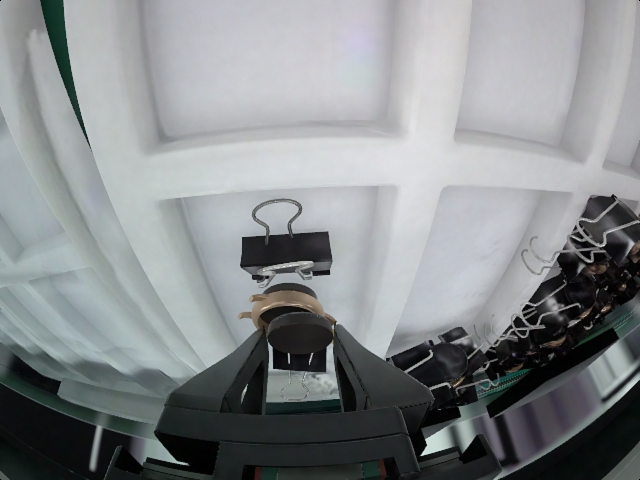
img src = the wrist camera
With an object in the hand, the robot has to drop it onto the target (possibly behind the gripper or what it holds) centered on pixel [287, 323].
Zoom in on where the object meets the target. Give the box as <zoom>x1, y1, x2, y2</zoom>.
<zoom>220, 230, 380, 390</zoom>
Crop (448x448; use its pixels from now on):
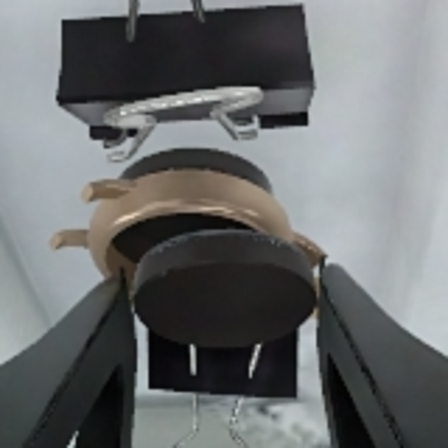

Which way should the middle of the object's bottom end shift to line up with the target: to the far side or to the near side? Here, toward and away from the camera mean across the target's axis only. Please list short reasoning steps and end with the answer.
Leading end at [224, 277], target at [189, 262]
Gap along the axis ≈ 6.9 mm
Pushed straight on, it lands at [222, 248]
Its miss has a component of 13.9 px to the near side
Scale that way ≈ 2.72 px/mm
Offset = 13.9 / 2.72 = 5.1 mm
=> Far side
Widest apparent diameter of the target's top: 193 px
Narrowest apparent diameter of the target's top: 104 px
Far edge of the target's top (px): [192, 310]
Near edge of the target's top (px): [186, 204]
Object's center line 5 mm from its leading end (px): [224, 300]
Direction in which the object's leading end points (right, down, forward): [-0.07, -0.65, 0.76]
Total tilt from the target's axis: 1°
